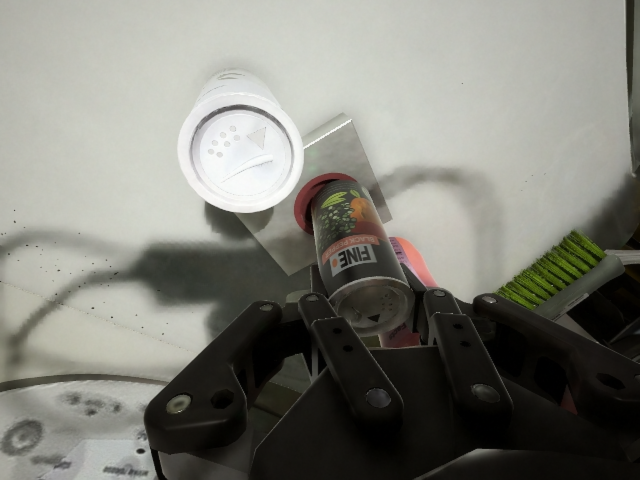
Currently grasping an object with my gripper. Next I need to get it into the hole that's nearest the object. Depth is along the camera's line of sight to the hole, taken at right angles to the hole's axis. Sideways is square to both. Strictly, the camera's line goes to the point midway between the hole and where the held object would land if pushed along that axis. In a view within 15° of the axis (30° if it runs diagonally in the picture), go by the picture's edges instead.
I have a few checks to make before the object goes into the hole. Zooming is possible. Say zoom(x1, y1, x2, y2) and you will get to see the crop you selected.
zoom(230, 150, 450, 370)
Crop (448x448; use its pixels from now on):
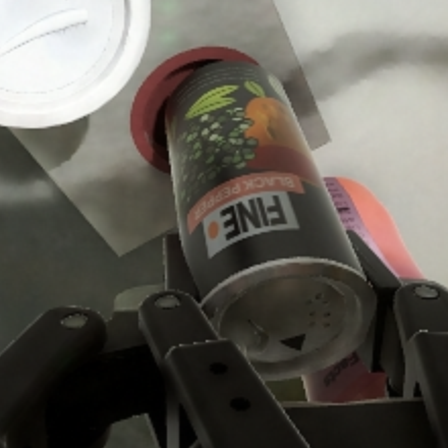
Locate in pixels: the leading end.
(226, 115)
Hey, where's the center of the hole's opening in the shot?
(203, 116)
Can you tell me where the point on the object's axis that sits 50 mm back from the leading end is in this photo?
(253, 216)
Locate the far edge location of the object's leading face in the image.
(249, 158)
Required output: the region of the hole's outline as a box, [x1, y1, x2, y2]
[143, 59, 262, 167]
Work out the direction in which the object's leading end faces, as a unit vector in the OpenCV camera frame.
[-0.09, -0.63, 0.77]
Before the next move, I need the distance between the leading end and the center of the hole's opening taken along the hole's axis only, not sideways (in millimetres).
4.6 mm
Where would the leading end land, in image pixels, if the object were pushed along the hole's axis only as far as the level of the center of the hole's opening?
(222, 109)
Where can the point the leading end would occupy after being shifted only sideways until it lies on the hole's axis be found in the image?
(207, 123)
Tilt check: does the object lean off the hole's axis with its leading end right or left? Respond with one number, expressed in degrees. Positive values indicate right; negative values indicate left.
+8
